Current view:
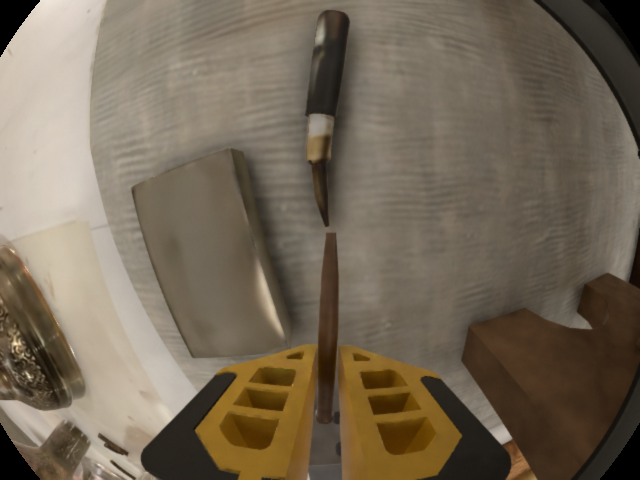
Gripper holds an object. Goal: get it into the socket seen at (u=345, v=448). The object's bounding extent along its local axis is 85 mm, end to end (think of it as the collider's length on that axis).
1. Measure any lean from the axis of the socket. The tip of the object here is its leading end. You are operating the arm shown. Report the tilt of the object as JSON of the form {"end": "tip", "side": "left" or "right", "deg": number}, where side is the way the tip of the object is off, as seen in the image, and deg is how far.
{"end": "tip", "side": "left", "deg": 3.6}

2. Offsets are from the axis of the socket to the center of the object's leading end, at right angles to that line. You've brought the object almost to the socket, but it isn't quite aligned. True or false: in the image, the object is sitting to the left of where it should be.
True

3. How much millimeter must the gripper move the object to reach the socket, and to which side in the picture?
9.8 mm to the right

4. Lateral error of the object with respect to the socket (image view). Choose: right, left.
Left
